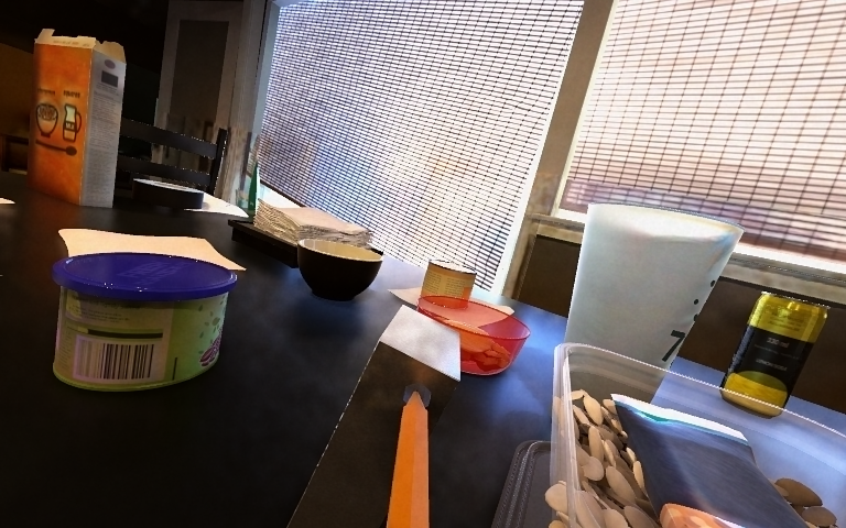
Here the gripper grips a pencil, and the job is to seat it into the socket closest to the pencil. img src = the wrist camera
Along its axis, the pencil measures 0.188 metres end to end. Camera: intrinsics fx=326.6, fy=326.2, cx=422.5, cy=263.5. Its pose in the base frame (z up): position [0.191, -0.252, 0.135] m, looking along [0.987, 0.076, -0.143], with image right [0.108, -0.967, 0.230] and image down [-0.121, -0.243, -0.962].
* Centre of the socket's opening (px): (417, 396)
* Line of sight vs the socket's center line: 30 degrees
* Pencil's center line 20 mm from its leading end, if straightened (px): (406, 426)
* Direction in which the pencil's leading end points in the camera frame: [0.01, -0.07, 1.00]
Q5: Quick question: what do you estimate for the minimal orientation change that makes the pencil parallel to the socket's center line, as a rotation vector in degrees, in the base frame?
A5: [0, -4, -5]
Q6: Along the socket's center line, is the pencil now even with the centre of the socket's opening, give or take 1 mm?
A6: Yes
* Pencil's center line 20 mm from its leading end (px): (413, 422)
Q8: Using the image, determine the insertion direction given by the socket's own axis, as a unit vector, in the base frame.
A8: [1.00, 0.00, 0.00]
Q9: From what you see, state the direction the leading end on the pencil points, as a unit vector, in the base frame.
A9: [0.99, 0.08, -0.08]
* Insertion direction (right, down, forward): [0.11, -0.12, 0.99]
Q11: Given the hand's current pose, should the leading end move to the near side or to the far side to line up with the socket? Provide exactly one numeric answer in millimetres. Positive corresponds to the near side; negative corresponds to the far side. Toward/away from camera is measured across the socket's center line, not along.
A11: -2
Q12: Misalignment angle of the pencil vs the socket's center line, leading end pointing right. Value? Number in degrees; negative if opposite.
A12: -5
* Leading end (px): (416, 390)
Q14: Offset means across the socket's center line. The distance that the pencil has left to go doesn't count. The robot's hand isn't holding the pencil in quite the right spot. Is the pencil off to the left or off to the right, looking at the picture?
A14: It's off to the left.
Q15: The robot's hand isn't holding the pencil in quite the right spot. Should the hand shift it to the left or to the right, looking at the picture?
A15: It should shift it to the right.
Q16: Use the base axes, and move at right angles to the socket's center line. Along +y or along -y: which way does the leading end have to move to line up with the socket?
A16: -y
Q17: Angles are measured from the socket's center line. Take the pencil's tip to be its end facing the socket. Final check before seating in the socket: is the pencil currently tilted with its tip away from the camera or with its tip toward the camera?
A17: It is tilted with its tip 4° away from the camera.
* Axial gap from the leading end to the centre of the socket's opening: 1 mm
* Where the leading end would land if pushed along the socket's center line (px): (416, 389)
